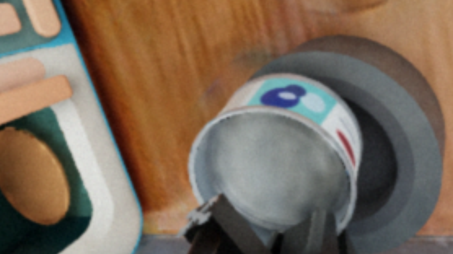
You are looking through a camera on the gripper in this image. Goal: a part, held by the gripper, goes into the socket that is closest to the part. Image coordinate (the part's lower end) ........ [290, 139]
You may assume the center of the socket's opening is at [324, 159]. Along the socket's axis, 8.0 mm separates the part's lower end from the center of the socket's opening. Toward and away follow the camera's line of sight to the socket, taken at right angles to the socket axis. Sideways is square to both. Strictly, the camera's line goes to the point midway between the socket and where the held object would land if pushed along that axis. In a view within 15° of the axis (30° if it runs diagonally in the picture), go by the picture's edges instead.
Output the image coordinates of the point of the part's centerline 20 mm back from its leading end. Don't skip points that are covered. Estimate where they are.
[277, 166]
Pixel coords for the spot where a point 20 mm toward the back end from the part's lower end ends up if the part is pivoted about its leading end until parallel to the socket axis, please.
[270, 161]
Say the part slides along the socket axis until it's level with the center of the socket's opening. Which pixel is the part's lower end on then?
[297, 131]
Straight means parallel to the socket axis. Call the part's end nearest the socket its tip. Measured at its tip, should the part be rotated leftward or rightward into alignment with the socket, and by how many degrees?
Rightward, 10°
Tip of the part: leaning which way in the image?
Left
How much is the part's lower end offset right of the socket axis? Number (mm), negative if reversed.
-18.2
